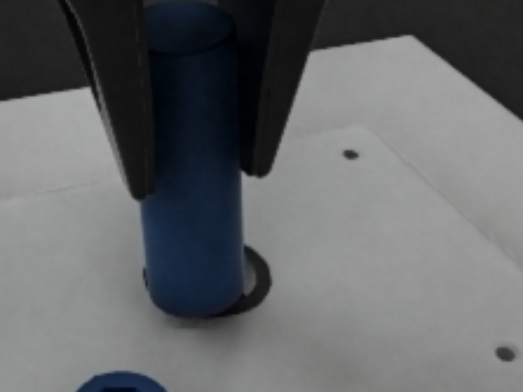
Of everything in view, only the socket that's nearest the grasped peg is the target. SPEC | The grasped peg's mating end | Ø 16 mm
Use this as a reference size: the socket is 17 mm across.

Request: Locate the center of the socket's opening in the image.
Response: x=207, y=274

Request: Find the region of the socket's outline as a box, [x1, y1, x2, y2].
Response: [157, 243, 256, 307]

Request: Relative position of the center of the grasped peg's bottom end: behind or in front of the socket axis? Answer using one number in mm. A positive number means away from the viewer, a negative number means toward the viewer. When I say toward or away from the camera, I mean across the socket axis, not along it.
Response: -5.7

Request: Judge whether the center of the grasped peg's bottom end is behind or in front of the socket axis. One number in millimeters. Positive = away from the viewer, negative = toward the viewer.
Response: -5.7

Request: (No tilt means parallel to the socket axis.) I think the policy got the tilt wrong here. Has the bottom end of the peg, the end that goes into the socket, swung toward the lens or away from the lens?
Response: away

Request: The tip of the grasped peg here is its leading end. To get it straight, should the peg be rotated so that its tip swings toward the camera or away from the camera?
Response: Toward the camera

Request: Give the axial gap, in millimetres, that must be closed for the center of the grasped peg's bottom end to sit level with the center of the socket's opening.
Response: 2.0 mm

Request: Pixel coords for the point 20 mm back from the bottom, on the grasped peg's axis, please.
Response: x=190, y=191

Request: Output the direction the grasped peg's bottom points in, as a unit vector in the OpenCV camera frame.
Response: [-0.03, 0.84, 0.54]

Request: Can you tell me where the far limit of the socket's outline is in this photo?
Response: x=210, y=243

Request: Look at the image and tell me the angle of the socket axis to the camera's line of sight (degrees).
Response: 50

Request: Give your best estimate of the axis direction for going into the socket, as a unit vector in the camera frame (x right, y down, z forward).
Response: [-0.15, 0.86, 0.49]

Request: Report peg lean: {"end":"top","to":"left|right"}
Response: {"end":"top","to":"left"}

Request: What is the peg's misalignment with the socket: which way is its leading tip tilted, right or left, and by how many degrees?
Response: Right, 7 degrees

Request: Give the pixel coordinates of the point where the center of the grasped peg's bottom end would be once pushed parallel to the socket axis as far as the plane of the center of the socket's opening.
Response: x=196, y=295

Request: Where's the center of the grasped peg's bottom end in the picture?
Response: x=197, y=286
